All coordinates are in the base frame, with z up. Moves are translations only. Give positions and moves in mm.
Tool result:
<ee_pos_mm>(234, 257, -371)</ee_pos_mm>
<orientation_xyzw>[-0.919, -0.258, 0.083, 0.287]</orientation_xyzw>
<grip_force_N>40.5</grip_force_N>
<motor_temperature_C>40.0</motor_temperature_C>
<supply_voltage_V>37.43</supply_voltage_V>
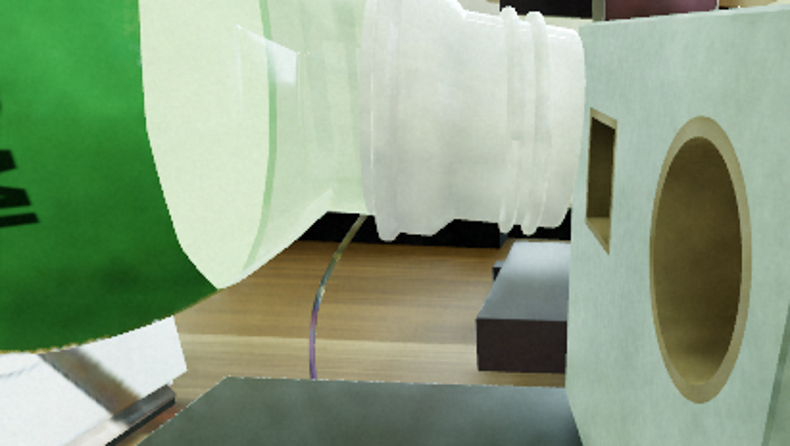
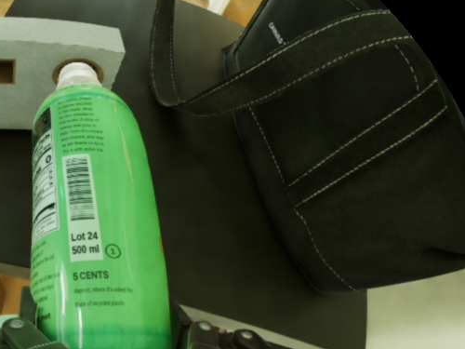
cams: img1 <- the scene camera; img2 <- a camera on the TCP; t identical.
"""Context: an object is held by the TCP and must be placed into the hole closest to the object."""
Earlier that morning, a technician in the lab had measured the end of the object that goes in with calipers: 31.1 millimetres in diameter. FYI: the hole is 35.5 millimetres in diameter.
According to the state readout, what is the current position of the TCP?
(234, 257, -371)
